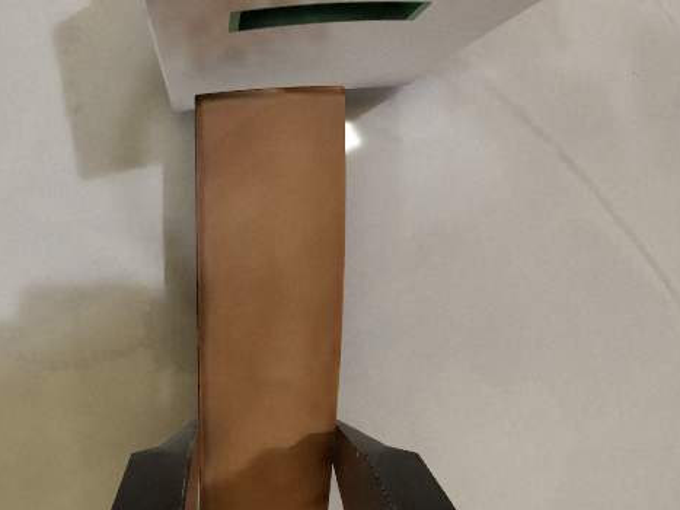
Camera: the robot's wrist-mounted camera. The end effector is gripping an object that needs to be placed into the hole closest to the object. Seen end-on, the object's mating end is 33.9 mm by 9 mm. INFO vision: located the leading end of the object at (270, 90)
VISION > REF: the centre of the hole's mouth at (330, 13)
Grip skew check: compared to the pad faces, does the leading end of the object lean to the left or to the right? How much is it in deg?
0°
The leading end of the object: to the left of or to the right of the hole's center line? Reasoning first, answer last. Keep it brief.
Leading end at (270, 90), hole at (330, 13)
Gap along the axis ≈ 7.9 mm
Pushed straight in, it lands at (263, 59)
Its miss has a component of 75.3 px to the left
Scale that way ≈ 4.75 px/mm
Offset = 75.3 / 4.75 = 15.9 mm
=> Left
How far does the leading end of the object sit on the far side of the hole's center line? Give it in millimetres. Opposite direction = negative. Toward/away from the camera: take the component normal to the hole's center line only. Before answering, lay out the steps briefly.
Leading end at (270, 90), hole at (330, 13)
Gap along the axis ≈ 7.9 mm
Pushed straight in, it lands at (263, 59)
Its miss has a component of 35.1 px further from the camera
Scale that way ≈ 1.49 px/mm
Offset = 35.1 / 1.49 = 23.6 mm
=> 23.6
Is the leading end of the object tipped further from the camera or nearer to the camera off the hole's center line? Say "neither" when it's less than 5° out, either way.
neither
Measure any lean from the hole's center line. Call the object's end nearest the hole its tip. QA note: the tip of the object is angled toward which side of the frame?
Right
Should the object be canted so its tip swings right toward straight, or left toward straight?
Left
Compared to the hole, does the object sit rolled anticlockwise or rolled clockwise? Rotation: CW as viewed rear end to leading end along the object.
Anticlockwise
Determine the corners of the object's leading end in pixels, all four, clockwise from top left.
(194, 89), (344, 85), (344, 95), (204, 98)
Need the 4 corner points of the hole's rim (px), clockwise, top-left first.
(240, 11), (423, 2), (406, 19), (237, 30)
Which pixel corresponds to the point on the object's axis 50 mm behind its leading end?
(271, 299)
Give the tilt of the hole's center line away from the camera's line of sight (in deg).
69°
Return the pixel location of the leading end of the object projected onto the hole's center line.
(339, 49)
